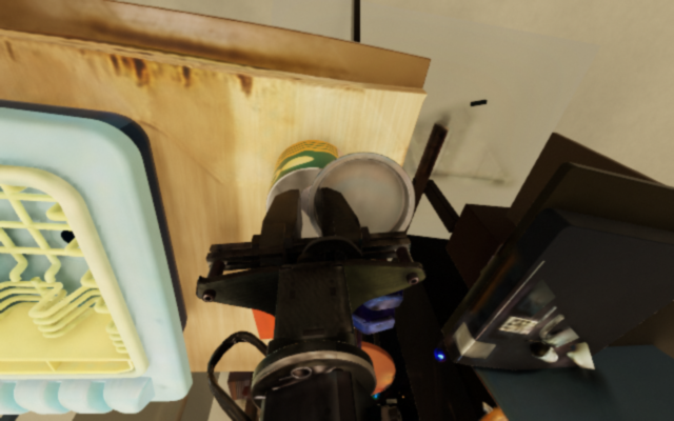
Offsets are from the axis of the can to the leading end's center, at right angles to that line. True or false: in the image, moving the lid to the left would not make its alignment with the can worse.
True
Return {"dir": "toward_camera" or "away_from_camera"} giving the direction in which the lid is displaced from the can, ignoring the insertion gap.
{"dir": "toward_camera"}
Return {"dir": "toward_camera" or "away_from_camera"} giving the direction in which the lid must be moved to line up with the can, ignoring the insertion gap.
{"dir": "away_from_camera"}
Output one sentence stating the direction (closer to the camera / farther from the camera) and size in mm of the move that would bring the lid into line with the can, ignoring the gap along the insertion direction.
Move it 8.8 mm farther from the camera.
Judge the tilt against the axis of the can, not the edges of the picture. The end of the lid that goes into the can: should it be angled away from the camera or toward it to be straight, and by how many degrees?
Toward the camera, 13°
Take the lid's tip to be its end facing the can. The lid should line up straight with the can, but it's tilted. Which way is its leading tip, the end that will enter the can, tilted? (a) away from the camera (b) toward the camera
a
